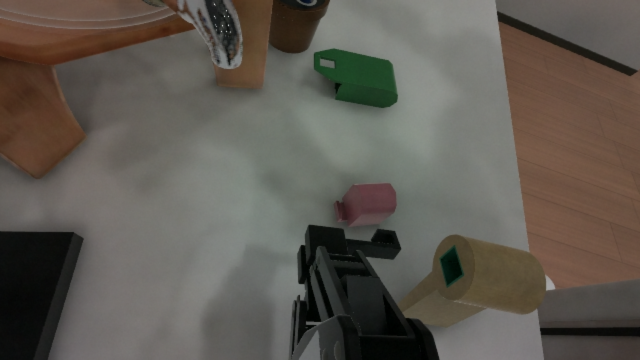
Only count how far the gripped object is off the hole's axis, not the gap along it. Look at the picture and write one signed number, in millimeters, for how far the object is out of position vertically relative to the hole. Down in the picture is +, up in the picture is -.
-4.6 mm

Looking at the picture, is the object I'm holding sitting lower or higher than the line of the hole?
higher

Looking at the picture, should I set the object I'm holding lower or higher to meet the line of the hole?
lower

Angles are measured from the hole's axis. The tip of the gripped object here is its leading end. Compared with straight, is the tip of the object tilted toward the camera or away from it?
The tip is tilted 4° away from the camera.

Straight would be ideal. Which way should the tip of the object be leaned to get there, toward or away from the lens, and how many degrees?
Toward the lens, 4°

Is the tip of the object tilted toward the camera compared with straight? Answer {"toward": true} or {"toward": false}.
{"toward": false}

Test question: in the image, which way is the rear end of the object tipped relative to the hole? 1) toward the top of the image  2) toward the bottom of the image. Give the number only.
2

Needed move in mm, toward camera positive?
-2.2 mm

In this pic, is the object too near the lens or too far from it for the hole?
Too near

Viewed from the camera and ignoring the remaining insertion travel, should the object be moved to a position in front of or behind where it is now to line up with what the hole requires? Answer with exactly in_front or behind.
behind
